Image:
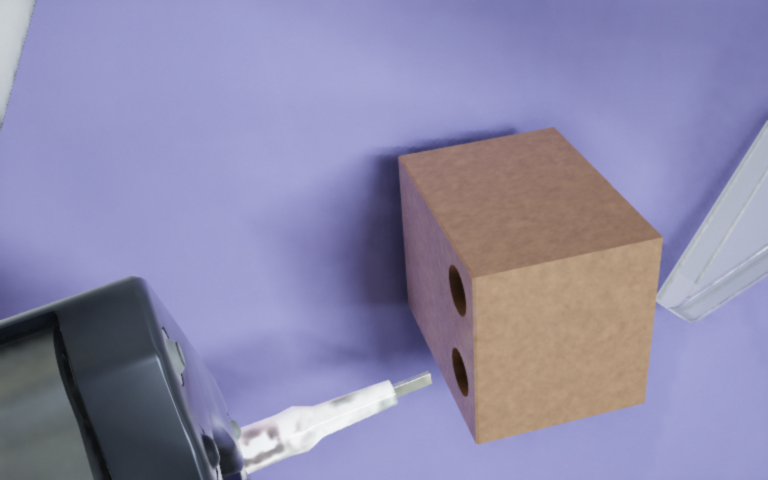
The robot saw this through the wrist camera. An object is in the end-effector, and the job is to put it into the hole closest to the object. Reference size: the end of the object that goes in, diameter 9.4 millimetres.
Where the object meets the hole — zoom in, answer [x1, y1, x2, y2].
[230, 190, 520, 480]
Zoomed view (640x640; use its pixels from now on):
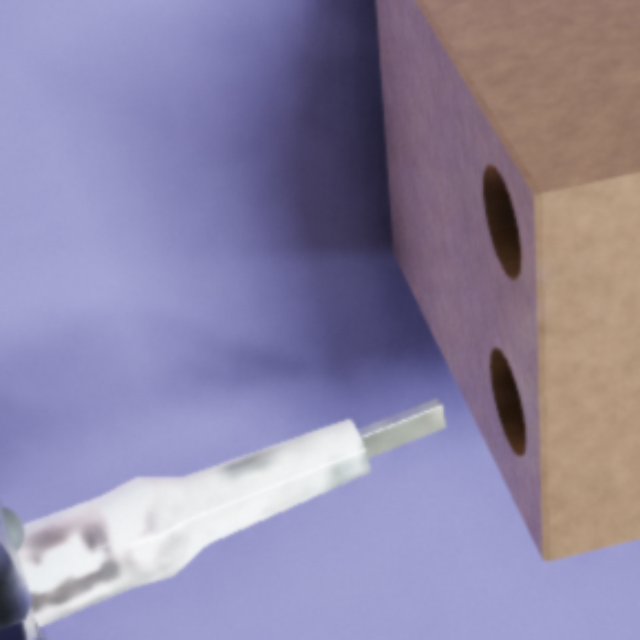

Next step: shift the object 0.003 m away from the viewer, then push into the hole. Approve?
No. That move goes the wrong way. Swing the object's rear end 8.3° toward the top of the picture, pivoting on its leading end. Move the object 0.003 m toward the viewer. Then guide it straight in.
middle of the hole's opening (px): [507, 401]
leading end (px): [442, 412]
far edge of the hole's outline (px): [495, 404]
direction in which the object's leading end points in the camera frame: [0.92, -0.33, 0.19]
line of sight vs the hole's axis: 76.9°

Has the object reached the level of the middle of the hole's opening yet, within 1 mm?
no
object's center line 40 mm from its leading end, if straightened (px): [17, 511]
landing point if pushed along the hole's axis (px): [500, 399]
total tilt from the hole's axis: 8.3°
